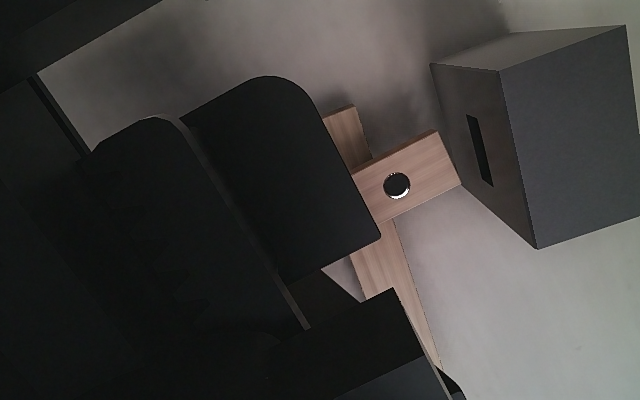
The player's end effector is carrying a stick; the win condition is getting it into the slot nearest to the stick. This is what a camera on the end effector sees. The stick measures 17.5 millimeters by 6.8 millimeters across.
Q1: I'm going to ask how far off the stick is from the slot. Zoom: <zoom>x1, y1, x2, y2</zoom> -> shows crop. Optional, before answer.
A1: <zoom>300, 40, 520, 260</zoom>
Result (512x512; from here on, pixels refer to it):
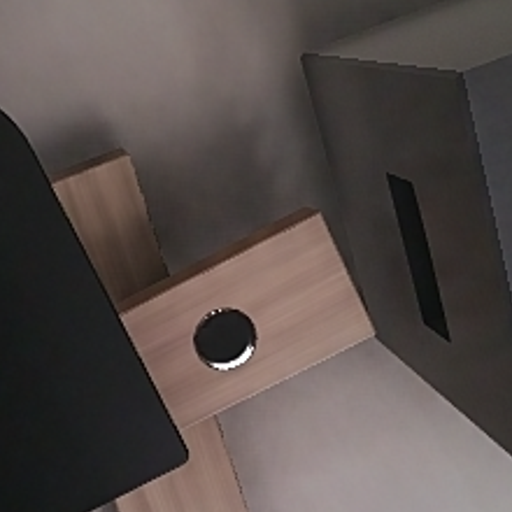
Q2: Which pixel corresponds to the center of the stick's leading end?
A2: [342, 268]
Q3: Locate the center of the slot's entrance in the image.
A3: [418, 257]
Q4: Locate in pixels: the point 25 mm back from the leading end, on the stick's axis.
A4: [164, 359]
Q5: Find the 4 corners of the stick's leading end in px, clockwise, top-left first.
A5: [307, 204], [321, 209], [377, 334], [361, 323]
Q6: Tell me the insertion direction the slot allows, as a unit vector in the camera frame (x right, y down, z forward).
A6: [0.94, -0.33, -0.08]
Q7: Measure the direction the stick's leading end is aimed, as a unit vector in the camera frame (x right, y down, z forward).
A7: [0.89, -0.45, -0.10]
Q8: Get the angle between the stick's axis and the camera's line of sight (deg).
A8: 79°
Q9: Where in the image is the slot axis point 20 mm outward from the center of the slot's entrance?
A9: [250, 316]
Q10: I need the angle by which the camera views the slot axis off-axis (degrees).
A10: 74°
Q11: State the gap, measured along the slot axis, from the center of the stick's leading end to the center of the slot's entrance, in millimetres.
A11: 6 mm
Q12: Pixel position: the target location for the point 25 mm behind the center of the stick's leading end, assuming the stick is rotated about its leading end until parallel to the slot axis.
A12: [154, 335]
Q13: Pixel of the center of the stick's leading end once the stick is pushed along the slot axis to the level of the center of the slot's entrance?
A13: [385, 253]
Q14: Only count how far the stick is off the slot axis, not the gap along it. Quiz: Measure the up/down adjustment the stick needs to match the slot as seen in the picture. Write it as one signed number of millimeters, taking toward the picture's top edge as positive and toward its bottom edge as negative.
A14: -2 mm
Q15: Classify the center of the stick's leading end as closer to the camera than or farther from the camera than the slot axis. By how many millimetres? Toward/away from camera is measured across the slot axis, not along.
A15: farther, 13 mm
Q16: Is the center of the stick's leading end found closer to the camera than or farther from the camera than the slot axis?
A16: farther
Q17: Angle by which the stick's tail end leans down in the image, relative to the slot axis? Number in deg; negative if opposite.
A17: +8
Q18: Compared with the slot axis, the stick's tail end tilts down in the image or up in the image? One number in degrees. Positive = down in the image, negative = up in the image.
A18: +8
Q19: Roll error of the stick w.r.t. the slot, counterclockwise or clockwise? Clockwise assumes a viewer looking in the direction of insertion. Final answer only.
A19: counterclockwise
